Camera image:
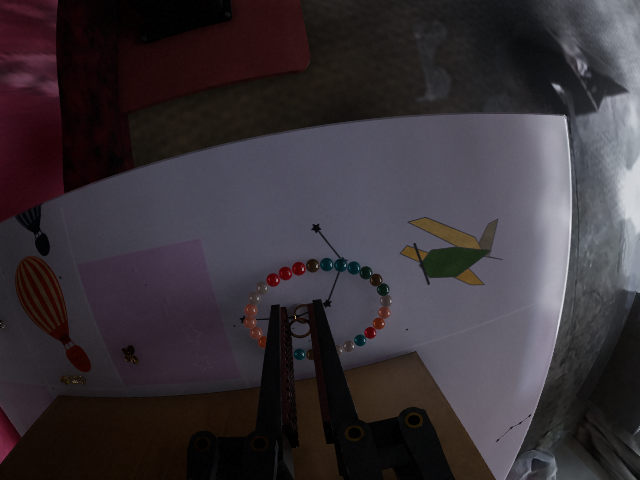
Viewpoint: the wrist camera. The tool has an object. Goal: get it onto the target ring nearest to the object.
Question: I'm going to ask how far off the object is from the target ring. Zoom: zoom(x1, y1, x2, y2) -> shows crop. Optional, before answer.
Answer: zoom(250, 270, 350, 370)
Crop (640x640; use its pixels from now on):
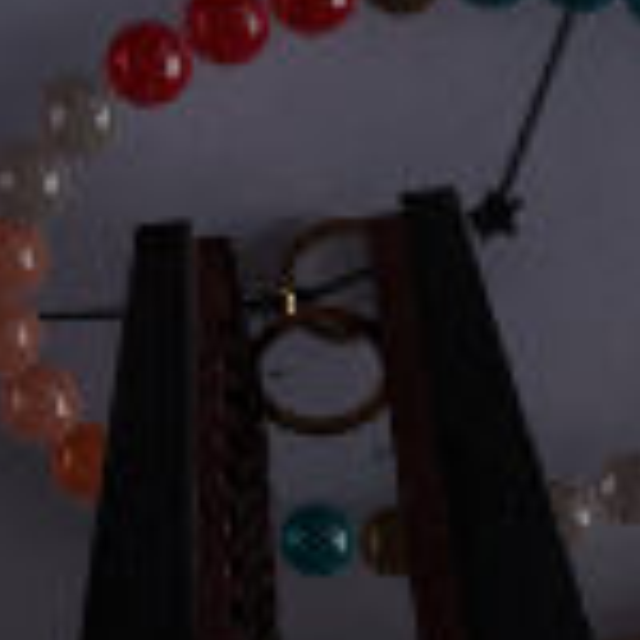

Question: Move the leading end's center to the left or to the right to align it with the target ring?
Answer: right

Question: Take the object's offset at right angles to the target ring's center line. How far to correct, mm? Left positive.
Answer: -3.8 mm

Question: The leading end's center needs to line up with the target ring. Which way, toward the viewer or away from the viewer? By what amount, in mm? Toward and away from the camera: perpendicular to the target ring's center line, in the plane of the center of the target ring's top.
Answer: 0.9 mm away

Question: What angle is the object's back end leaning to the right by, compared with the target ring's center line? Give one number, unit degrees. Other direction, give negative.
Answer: -2

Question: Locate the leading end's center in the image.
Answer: x=316, y=366

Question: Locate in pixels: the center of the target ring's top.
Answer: x=349, y=289

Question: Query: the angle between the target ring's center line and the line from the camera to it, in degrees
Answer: 26

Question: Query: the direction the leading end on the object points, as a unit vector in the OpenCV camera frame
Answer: [-0.09, -0.27, 0.96]

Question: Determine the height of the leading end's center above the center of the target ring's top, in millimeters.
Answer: 16.0

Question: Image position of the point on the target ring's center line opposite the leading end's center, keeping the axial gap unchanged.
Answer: x=361, y=369

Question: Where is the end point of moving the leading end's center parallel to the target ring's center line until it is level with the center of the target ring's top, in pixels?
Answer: x=308, y=285
